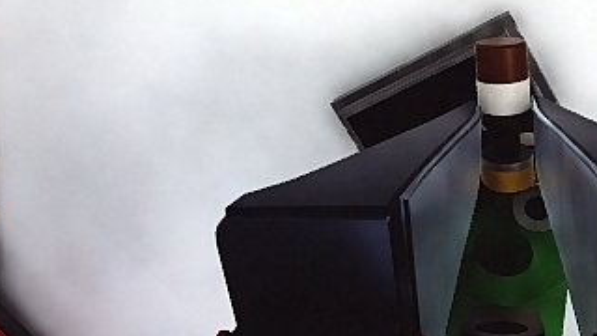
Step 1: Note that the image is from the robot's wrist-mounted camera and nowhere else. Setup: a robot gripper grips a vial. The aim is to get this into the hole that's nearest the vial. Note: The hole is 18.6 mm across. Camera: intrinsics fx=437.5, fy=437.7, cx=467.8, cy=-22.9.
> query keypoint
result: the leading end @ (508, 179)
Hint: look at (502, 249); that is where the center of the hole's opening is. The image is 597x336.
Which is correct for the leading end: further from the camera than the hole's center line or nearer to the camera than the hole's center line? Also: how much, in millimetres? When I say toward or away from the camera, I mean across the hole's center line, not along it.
Further, 4.1 mm

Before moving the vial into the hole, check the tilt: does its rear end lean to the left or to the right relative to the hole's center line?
Left

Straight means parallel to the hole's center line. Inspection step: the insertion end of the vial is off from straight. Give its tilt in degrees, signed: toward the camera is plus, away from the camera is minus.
8.9°
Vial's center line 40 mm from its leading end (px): (501, 49)
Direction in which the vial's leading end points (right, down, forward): [0.06, 1.00, 0.02]
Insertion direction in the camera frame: [-0.06, 0.98, 0.19]
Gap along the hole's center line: 21.2 mm
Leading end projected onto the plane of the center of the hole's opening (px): (503, 239)
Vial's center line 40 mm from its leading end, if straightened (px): (518, 55)
